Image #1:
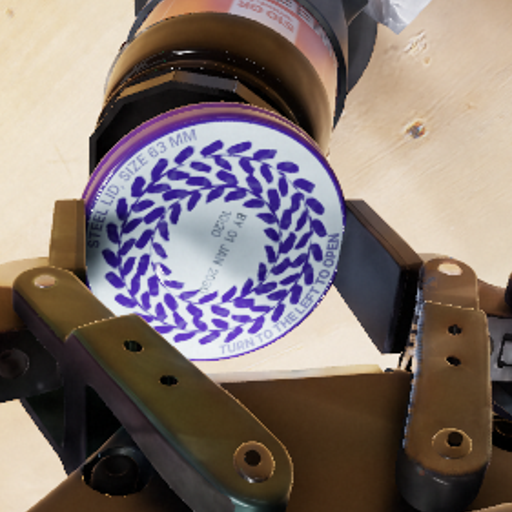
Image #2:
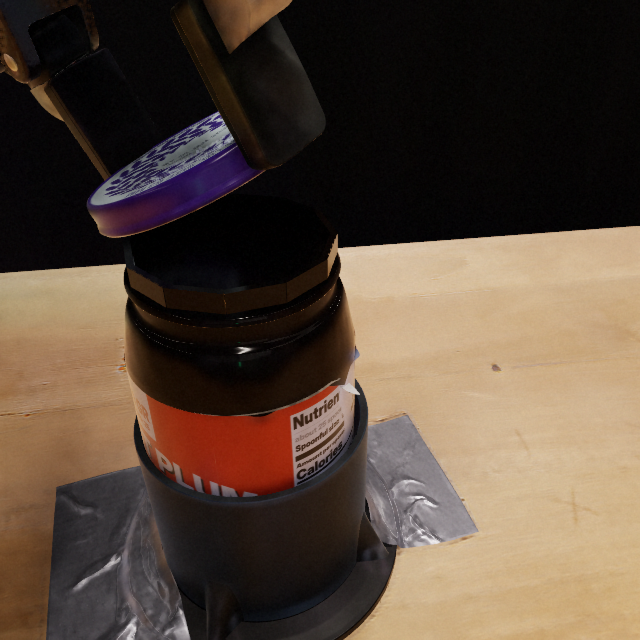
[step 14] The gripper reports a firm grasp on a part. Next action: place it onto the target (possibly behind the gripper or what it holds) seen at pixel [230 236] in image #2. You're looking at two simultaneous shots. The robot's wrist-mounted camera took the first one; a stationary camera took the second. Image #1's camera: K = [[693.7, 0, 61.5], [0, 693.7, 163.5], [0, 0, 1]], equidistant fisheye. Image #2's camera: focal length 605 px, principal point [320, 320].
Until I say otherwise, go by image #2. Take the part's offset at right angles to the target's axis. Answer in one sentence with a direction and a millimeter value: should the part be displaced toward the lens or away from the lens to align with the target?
It should be displaced 8 mm toward the lens.

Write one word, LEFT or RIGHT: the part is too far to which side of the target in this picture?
LEFT

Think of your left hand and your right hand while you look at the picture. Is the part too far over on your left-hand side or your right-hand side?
It's too far over on the left-hand side.

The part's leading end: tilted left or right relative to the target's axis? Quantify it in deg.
23° right

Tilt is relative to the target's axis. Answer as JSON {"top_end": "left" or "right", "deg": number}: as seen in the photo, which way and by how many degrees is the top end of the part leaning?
{"top_end": "left", "deg": 23}

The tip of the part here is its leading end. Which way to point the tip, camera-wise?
Away from the camera.
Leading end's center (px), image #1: [211, 234]
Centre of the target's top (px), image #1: [191, 183]
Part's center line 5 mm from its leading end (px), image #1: [215, 243]
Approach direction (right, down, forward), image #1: [0.37, -0.52, 0.77]
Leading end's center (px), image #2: [209, 169]
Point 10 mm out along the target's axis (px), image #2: [227, 203]
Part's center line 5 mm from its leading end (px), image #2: [199, 153]
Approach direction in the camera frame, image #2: [0.01, 0.82, 0.57]
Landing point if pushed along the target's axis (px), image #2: [215, 224]
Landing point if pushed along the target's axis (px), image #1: [223, 197]
